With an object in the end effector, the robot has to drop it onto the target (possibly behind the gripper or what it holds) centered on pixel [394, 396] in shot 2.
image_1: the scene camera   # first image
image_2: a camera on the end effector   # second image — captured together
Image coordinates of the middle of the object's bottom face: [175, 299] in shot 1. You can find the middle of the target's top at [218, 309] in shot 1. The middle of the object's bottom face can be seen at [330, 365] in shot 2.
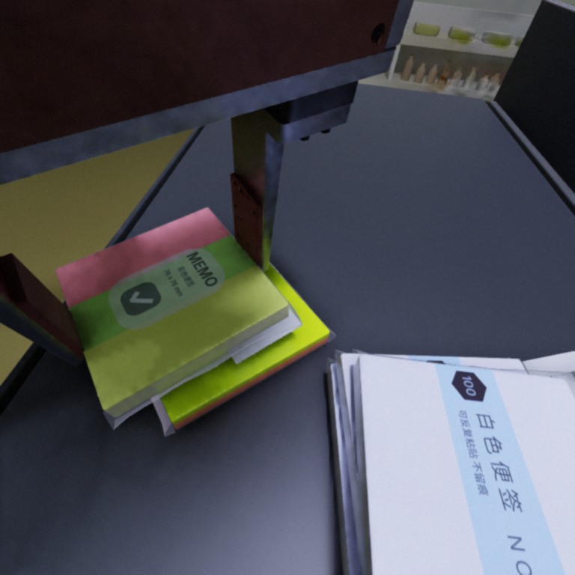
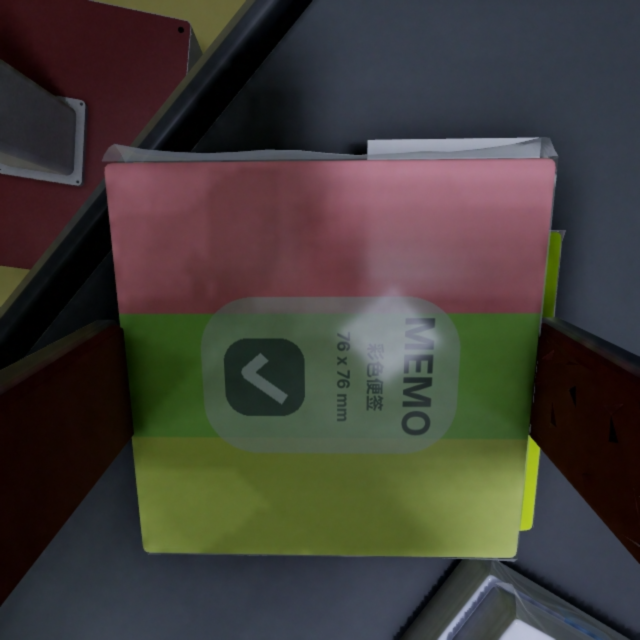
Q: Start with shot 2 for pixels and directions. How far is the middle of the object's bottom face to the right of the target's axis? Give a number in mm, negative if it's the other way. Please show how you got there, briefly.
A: Leading end at [330, 365], target at [394, 396]
Gap along the axis ≈ 6.5 mm
Pushed straight on, it lands at [327, 357]
Its miss has a component of 67.7 px to the left
Scale that way ≈ 4.21 px/mm
Offset = 67.7 / 4.21 = 16.1 mm
So: -16.1
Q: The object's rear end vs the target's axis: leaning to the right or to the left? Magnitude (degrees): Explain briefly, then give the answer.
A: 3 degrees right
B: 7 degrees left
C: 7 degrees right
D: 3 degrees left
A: Leading end at [330, 365]
10 mm back along its center line: [330, 380]
If it were straight, that would be at [337, 380]
The difference has a component of 6.1 px to the left
At about 5.26 px/mm, that's 6.1 / 5.26 = 1.2 mm
Its rear end leans asin(1.2 / 10) = 7° that way, so its leading end points to the right
So: B
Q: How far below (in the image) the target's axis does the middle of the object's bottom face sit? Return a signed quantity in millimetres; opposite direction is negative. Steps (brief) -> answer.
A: Leading end at [330, 365], target at [394, 396]
Gap along the axis ≈ 6.5 mm
Pushed straight on, it lands at [327, 357]
Its miss has a component of 41.7 px toward the top of the picture
Scale that way ≈ 4.09 px/mm
Offset = 41.7 / 4.09 = 10.2 mm
So: -10.2
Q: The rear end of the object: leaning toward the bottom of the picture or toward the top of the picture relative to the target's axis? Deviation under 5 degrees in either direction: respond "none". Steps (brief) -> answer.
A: Leading end at [330, 365]
10 mm back along its center line: [330, 380]
If it were straight, that would be at [337, 380]
The difference has a component of 0.7 px toward the bottom of the picture
At about 5.08 px/mm, that's 0.7 / 5.08 = 0.1 mm
Its rear end leans asin(0.1 / 10) = 1° that way, so its leading end points toward the top of the picture
So: none
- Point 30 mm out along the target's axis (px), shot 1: [213, 264]
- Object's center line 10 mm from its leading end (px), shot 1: [169, 286]
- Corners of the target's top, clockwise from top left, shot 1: [108, 288], [249, 237], [333, 331], [169, 424]
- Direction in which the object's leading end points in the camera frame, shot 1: [0.01, 0.61, 0.79]
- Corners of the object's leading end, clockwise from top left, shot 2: [127, 144], [539, 138], [501, 550], [164, 545]
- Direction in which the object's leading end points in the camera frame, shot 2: [0.03, -0.18, 0.98]
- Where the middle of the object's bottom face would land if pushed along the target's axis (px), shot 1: [178, 308]
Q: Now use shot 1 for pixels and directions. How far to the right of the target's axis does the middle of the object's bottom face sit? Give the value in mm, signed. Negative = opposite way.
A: -18.3
